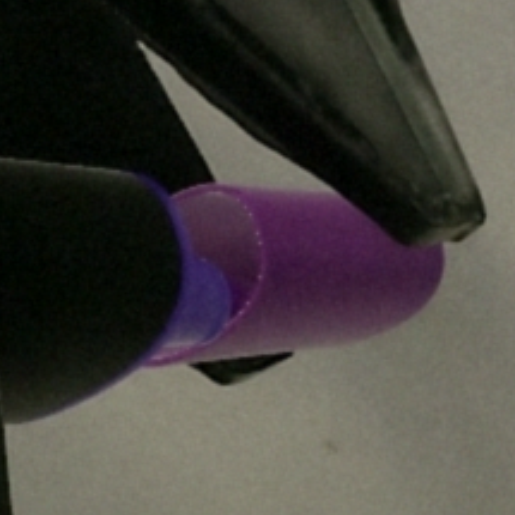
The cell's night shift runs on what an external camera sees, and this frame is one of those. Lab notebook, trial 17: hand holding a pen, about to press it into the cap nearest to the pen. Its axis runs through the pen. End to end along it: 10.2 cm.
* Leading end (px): x=236, y=302
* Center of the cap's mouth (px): x=174, y=278
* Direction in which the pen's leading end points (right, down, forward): [0.48, 0.04, 0.88]
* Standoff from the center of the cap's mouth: 3 mm
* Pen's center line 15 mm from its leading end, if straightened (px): x=115, y=308
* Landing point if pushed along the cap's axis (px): x=258, y=301
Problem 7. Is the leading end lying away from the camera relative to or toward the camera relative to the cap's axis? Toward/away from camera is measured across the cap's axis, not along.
Toward
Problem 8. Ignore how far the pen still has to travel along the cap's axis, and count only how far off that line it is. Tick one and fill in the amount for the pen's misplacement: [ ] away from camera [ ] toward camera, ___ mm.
Toward camera, 12 mm
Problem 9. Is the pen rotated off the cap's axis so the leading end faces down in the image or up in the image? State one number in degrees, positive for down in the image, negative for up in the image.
+2
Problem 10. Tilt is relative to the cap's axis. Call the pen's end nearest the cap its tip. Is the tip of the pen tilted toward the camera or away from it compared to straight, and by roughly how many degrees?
Away from the camera, 12°
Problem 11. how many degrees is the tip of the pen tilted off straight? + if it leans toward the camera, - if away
-12°
